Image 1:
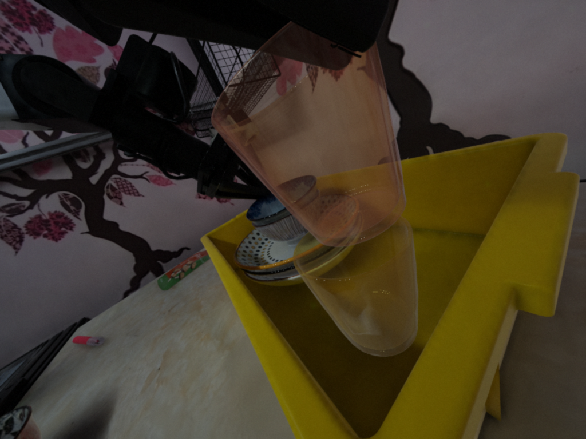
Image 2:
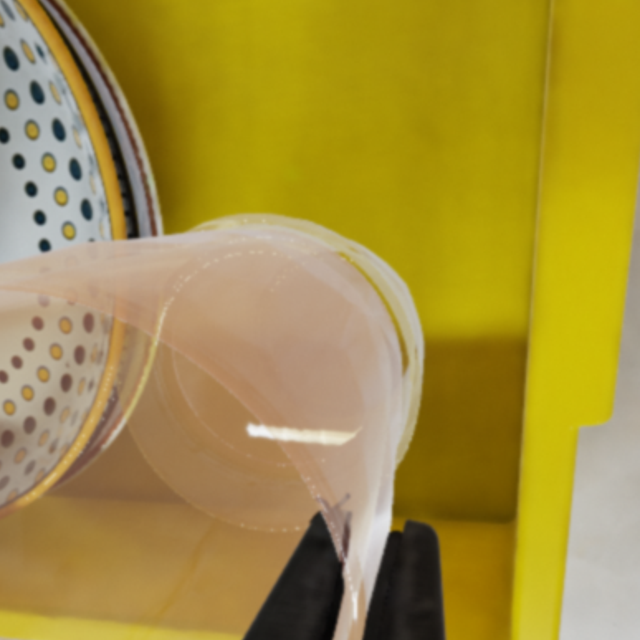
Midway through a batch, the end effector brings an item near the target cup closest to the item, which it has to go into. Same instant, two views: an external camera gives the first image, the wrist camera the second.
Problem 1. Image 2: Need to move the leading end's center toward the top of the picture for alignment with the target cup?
No
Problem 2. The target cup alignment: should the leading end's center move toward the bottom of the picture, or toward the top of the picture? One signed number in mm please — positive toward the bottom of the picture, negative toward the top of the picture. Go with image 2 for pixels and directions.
8.4
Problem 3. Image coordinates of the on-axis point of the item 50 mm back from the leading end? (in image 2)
(188, 454)
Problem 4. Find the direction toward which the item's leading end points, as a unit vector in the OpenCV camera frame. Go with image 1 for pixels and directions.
[0.54, 0.76, 0.35]
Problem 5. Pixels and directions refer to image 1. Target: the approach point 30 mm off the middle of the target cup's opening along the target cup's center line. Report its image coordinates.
(330, 201)
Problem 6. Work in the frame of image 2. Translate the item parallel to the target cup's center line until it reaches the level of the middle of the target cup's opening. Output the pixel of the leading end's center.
(292, 354)
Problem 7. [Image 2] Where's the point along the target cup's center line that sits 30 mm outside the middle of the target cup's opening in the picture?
(218, 412)
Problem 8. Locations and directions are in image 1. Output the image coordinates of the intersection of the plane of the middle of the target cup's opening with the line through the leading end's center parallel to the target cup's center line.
(361, 233)
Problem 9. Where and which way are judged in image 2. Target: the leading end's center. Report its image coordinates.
(275, 365)
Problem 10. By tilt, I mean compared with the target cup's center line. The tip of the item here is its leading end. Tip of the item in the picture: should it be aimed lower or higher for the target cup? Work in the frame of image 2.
lower
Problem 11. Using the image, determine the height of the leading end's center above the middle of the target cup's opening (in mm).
14.9 mm
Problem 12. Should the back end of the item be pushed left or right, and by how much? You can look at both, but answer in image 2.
Right, 2°
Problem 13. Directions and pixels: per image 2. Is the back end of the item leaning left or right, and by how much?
Left, 2°
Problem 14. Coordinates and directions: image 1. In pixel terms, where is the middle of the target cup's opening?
(344, 237)
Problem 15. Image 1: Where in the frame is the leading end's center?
(355, 215)
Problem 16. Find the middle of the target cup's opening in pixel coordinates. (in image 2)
(260, 385)
